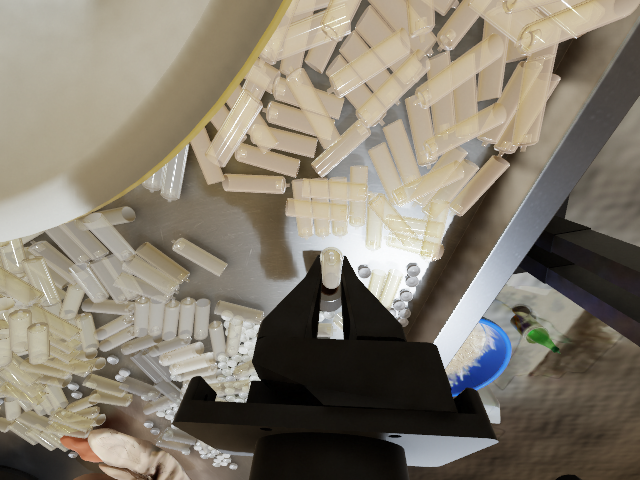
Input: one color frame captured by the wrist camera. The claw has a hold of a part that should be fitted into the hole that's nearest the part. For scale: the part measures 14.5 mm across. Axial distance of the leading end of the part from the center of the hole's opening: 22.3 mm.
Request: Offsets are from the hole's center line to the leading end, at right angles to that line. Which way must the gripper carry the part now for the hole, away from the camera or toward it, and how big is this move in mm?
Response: Away from the camera, 6.7 mm.
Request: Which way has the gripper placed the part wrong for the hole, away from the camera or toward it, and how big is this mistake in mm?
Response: Toward the camera, 6.7 mm.
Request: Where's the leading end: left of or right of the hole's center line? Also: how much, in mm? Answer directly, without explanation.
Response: right, 1.9 mm
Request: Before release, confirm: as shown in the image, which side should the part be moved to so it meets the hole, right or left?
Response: Left
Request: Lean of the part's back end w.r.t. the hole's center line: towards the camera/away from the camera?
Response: towards
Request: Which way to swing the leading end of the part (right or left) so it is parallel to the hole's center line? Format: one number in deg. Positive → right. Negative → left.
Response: -0.6
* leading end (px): (331, 280)
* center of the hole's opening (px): (328, 287)
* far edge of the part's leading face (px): (331, 271)
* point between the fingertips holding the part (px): (331, 261)
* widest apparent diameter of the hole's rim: 17 px
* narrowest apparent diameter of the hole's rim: 15 px
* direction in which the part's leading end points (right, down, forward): [0.04, 0.44, 0.90]
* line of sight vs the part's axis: 16.6°
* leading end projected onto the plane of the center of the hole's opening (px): (330, 293)
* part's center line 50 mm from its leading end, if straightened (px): (332, 237)
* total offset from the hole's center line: 7.0 mm
